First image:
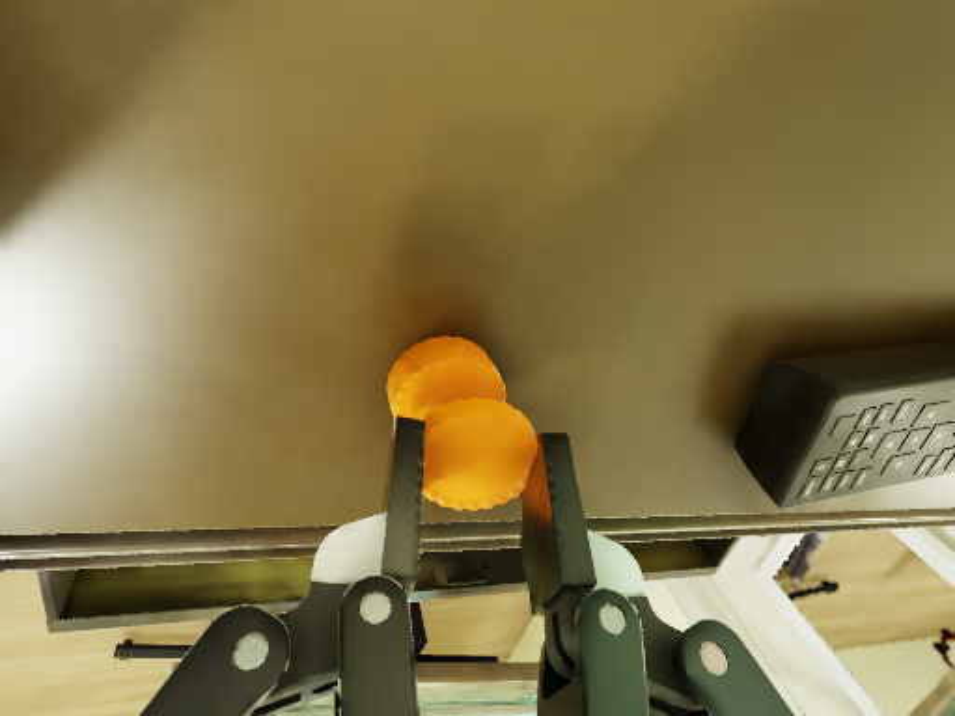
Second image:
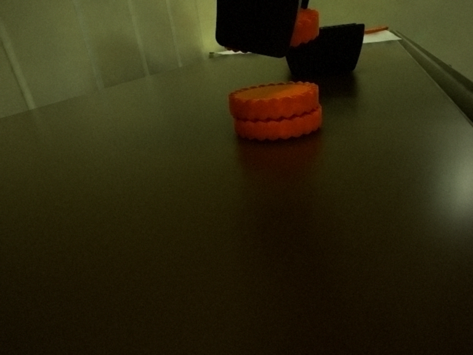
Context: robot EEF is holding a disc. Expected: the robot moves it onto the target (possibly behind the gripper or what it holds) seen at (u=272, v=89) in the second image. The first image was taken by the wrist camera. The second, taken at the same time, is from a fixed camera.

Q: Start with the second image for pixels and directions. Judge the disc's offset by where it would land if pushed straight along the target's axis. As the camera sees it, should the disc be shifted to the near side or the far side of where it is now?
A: the near side

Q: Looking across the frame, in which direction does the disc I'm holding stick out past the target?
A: To the right.

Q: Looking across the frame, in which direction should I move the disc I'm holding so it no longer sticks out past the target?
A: To the left.

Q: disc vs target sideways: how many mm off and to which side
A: 0.6 mm, right

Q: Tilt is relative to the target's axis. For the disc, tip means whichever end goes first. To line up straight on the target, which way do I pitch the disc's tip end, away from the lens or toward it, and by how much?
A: Toward the lens, 10°

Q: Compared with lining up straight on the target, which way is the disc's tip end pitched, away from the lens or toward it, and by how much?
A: Away from the lens, 10°

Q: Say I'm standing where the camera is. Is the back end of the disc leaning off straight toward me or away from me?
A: Toward
